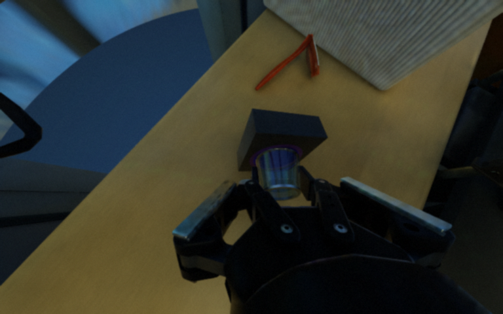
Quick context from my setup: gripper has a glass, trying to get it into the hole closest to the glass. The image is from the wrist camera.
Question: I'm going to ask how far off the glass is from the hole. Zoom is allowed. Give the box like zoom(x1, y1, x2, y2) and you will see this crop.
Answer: zoom(230, 110, 330, 210)
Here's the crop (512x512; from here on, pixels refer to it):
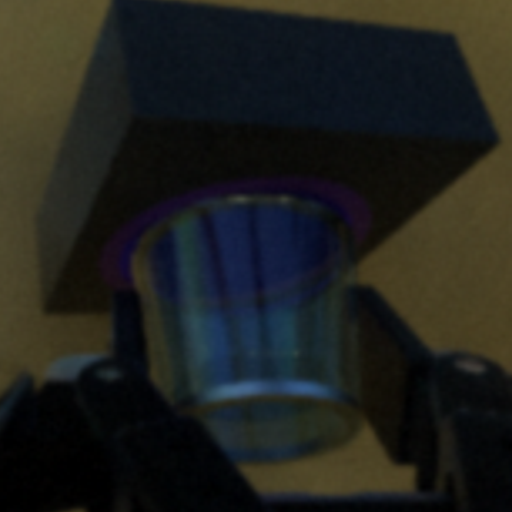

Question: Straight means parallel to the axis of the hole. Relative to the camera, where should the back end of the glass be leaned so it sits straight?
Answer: Away from the camera

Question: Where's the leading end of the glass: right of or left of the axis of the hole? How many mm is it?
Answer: right, 1.4 mm

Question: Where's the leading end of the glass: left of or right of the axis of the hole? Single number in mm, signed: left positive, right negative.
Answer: -1.4

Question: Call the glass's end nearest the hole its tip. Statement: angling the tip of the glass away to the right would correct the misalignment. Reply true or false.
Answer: false

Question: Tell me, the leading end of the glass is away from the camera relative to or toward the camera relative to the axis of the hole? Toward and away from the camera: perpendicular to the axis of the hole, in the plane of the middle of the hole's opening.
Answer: toward

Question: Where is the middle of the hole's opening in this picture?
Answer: [233, 251]

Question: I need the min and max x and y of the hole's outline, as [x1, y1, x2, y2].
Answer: [119, 189, 350, 298]

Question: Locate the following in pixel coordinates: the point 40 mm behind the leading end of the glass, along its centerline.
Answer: [261, 433]

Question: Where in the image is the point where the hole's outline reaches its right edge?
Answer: [350, 226]

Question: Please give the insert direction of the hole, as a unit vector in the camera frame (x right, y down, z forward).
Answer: [-0.12, -0.88, 0.46]

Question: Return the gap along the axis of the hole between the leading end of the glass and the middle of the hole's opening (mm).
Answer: 6.8 mm

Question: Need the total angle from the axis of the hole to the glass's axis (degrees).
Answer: 10 degrees
